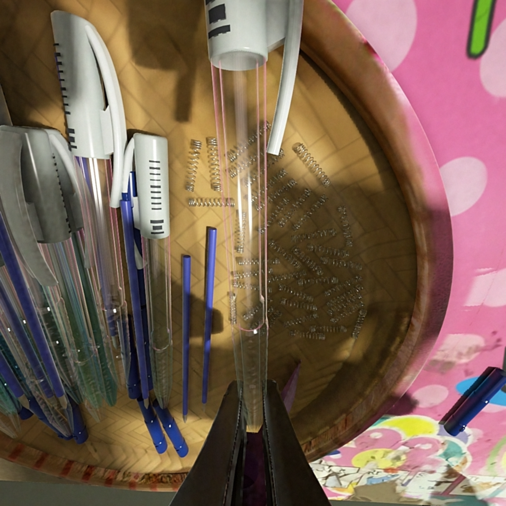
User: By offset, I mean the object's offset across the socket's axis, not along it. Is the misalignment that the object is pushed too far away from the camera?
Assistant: Yes
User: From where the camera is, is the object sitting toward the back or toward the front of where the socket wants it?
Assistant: back
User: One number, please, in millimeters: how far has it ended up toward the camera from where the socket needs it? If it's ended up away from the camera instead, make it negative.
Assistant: -9.2 mm
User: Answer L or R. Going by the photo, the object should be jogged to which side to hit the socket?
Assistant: L
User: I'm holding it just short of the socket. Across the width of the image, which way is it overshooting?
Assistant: To the right.
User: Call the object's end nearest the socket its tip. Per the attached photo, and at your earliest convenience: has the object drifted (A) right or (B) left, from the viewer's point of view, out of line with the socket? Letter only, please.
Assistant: A
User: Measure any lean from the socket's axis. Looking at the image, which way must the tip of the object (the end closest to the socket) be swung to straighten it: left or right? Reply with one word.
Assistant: left
